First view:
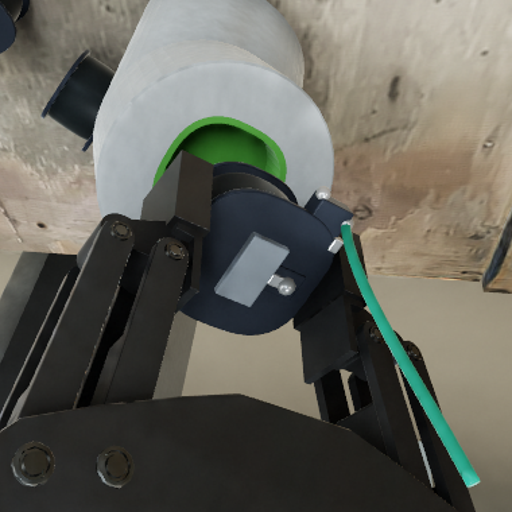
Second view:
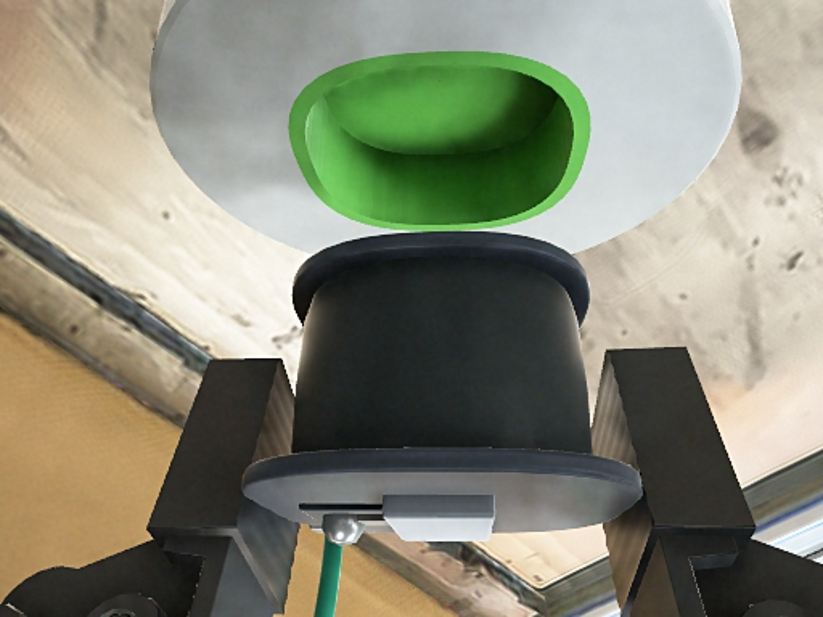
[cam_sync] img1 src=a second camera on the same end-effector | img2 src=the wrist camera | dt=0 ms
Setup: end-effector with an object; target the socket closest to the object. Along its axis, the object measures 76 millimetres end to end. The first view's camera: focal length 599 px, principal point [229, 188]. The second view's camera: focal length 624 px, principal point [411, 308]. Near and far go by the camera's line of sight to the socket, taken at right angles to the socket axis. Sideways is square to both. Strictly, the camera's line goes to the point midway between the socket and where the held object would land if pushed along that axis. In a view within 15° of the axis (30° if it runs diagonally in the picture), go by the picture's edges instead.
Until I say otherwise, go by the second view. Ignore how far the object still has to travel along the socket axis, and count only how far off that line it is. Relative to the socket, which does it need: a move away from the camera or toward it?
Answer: away
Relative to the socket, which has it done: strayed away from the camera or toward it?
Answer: toward
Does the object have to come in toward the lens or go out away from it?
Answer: out
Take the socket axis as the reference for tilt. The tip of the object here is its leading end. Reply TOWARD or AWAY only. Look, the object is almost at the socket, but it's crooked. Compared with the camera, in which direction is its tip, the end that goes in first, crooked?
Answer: AWAY
